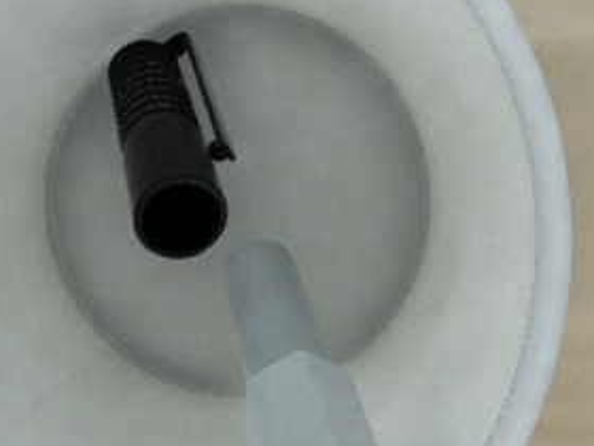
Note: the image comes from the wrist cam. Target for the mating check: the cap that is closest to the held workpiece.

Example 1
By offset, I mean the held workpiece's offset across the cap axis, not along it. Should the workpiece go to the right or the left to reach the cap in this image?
The left
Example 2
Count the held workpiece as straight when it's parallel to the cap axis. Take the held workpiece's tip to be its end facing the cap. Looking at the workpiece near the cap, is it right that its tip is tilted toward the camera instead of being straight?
No
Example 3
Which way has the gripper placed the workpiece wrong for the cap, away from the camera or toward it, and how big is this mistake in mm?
Toward the camera, 2.4 mm.
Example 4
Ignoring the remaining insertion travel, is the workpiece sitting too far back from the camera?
No.
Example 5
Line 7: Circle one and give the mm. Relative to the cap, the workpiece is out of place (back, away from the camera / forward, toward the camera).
Forward, toward the camera, 2.4 mm
